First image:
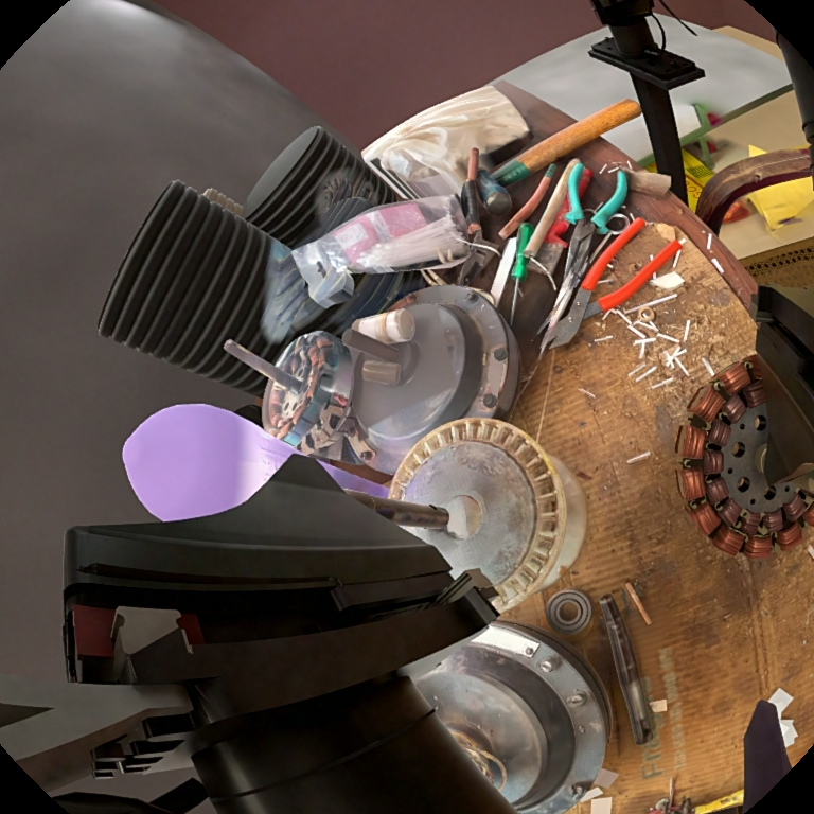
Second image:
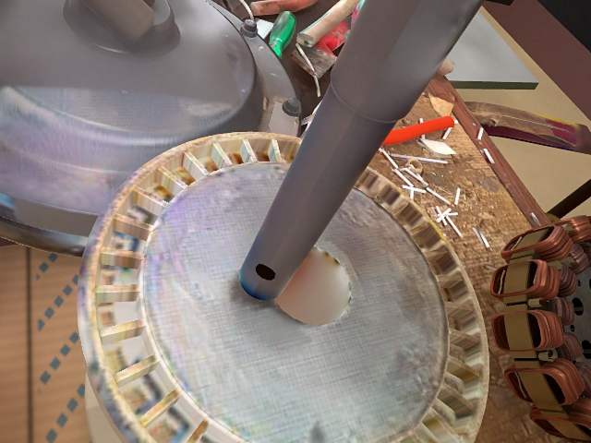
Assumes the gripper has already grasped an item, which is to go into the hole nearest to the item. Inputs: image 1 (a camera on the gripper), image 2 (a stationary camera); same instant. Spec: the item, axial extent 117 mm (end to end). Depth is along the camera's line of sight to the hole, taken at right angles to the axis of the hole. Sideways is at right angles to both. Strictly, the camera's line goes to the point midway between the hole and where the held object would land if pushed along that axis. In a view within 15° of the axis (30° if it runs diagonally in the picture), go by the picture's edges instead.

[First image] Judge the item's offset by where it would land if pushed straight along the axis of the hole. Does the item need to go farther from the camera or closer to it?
Closer to the camera, by 15 mm.

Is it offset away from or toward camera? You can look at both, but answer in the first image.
Away

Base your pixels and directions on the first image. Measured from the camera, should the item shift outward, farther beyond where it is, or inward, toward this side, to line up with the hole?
Inward

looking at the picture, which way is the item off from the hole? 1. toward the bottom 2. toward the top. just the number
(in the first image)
1

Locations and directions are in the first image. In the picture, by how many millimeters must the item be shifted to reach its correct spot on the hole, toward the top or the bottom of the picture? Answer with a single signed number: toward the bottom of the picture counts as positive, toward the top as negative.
-2 mm

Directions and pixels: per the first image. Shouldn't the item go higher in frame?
Yes
